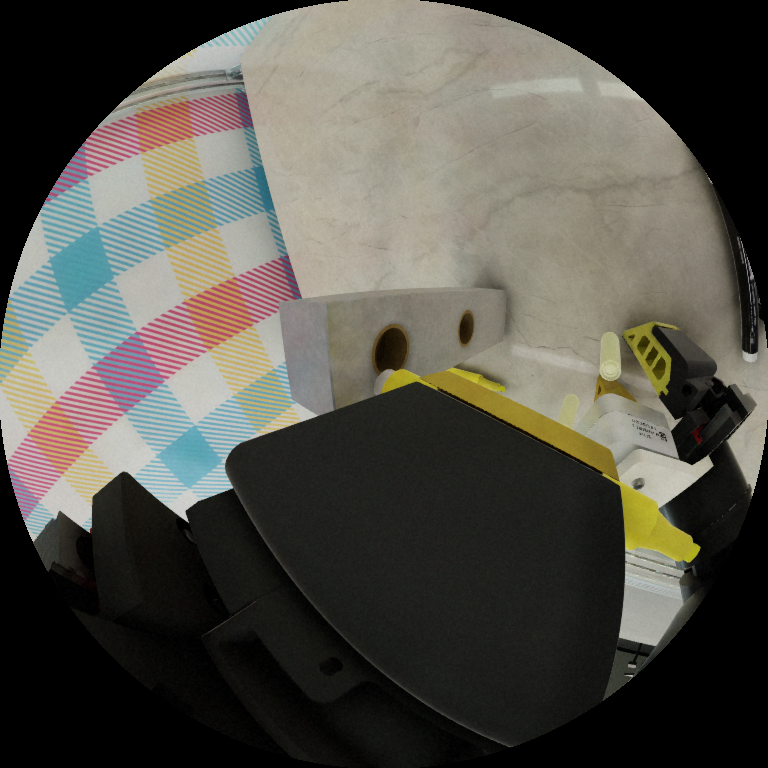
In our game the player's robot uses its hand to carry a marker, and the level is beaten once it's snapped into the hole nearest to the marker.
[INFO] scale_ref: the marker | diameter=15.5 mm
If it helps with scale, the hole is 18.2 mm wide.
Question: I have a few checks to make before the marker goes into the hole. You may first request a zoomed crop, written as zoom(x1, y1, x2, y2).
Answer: zoom(280, 320, 470, 510)
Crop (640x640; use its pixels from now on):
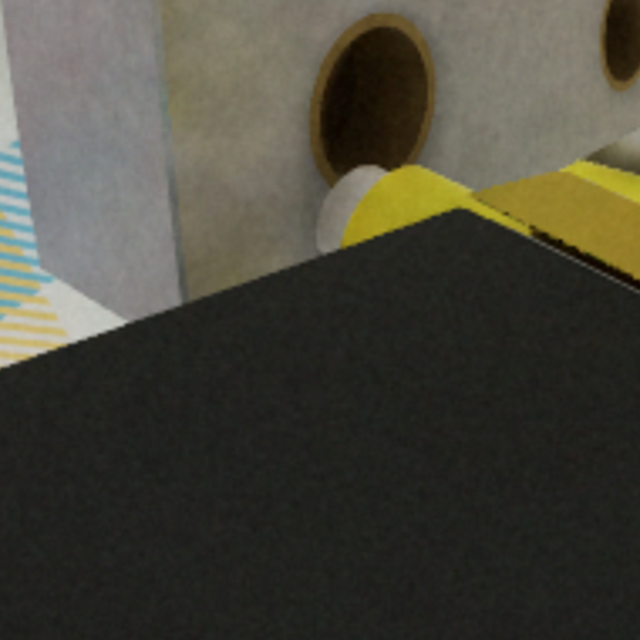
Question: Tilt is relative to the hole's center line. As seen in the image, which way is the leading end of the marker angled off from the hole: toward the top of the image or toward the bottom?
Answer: top
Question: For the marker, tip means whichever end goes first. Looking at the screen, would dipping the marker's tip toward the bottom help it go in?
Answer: Yes
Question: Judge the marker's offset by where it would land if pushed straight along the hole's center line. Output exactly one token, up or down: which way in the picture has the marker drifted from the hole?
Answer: down
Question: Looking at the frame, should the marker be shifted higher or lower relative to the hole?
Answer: Higher
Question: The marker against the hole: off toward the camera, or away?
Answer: toward the camera
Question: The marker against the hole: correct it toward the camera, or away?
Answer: away
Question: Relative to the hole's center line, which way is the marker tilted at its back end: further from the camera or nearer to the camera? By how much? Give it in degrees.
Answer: 1.8 degrees further
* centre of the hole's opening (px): [377, 107]
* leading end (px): [352, 212]
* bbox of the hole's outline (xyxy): [320, 26, 427, 186]
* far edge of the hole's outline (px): [423, 124]
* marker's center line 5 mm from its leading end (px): [385, 231]
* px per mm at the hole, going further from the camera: 5.8
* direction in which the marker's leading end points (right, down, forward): [-0.70, -0.39, 0.60]
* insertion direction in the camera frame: [-0.73, -0.25, 0.64]
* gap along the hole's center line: 2.1 mm
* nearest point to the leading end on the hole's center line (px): [391, 110]
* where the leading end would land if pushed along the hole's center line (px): [338, 207]
